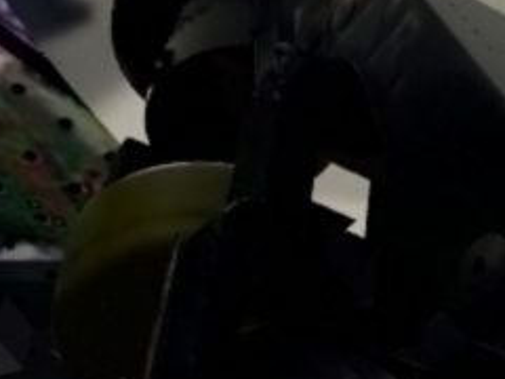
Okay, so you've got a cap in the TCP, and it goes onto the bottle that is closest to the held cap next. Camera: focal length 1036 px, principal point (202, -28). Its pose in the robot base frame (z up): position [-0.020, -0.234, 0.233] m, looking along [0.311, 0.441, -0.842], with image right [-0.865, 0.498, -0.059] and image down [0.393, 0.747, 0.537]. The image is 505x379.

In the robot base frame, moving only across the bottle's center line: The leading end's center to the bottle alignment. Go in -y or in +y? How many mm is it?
-y, 1.5 mm
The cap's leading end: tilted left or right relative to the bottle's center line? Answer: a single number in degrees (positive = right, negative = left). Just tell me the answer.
-1
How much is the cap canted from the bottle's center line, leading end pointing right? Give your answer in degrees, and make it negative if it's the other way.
-1
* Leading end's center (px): (203, 263)
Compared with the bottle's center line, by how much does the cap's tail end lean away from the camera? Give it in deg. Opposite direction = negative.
0
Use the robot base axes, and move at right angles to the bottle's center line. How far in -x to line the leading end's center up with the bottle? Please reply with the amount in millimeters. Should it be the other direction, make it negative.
+6.7
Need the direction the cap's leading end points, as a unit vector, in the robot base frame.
[0.01, -0.02, -1.00]
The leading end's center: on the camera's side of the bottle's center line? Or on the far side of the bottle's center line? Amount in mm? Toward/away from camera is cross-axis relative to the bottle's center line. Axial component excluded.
Far side, 4.8 mm
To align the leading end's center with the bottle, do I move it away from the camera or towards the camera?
Towards
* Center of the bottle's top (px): (243, 125)
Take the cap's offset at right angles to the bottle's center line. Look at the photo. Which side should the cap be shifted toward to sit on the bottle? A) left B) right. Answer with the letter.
B
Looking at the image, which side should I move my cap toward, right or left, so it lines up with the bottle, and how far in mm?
Right, 4.9 mm
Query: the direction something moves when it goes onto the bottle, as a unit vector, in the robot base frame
[0.00, 0.00, -1.00]
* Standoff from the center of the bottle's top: 24.8 mm
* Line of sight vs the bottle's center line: 41 degrees
